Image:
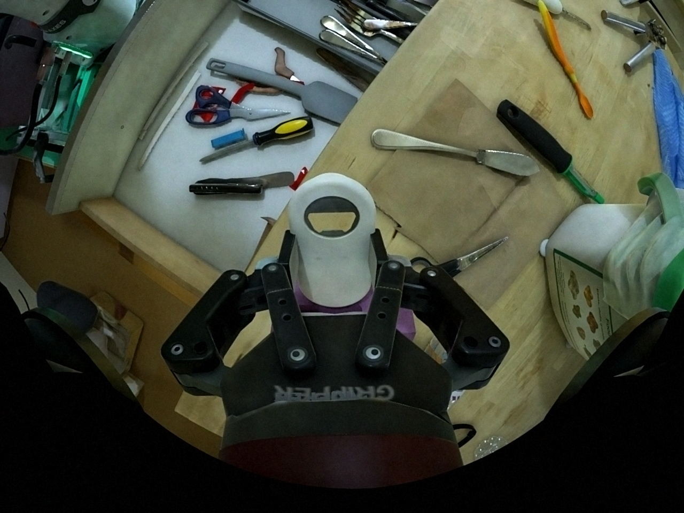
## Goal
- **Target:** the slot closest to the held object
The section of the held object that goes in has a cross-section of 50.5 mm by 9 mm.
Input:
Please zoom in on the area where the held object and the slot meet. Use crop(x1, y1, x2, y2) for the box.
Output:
crop(230, 150, 430, 350)
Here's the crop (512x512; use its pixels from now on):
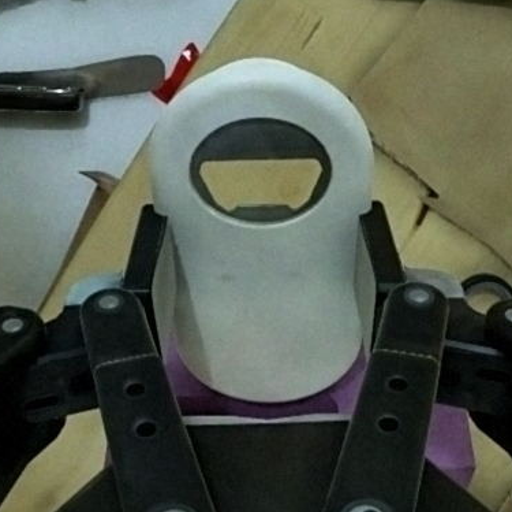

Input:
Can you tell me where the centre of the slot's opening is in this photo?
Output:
[247, 412]

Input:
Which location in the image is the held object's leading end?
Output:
[271, 396]

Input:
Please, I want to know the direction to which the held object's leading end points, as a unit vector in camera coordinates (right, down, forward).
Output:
[0.02, 0.74, 0.67]

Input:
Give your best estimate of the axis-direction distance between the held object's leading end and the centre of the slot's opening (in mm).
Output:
0.4 mm

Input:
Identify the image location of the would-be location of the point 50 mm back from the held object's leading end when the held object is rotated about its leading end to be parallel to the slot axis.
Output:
[264, 279]

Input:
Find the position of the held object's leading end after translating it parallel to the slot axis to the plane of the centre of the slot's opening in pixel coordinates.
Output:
[271, 396]

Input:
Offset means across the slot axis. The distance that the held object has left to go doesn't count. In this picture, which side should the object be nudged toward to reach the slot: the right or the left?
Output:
It should be nudged toward the left.

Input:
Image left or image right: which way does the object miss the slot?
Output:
Image right

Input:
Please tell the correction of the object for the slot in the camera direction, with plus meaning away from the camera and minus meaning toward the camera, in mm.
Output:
-4.7 mm

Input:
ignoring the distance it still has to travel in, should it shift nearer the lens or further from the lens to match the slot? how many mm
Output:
nearer the lens, 4.7 mm

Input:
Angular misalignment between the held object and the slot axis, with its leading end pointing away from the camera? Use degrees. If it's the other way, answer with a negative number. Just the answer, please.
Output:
-4.6

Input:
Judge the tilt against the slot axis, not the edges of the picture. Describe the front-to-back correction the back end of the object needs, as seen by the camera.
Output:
Leaning toward the camera
